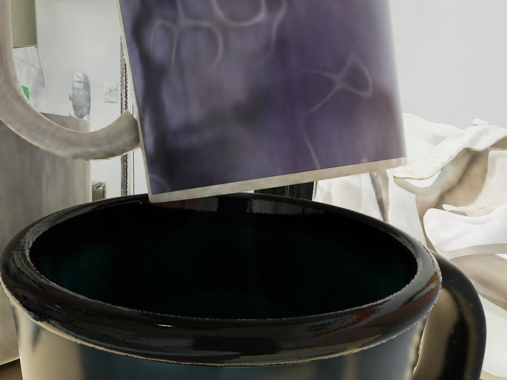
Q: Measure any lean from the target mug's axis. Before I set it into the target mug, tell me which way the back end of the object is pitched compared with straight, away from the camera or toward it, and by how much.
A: Away from the camera by 6°
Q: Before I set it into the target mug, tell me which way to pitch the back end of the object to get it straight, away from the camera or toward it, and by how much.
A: Toward the camera by 6°
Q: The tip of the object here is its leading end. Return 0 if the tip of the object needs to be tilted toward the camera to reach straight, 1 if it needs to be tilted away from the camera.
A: 1
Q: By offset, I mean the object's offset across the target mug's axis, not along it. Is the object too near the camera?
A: No
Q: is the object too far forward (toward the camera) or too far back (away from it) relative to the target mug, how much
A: too far back, 7.9 mm
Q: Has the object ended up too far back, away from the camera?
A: Yes
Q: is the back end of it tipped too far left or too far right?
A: left
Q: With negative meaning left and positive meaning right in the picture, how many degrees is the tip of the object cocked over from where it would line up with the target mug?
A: 12°
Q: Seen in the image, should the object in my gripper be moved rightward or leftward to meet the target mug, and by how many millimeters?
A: Leftward, 10.8 mm
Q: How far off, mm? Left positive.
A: -10.8 mm
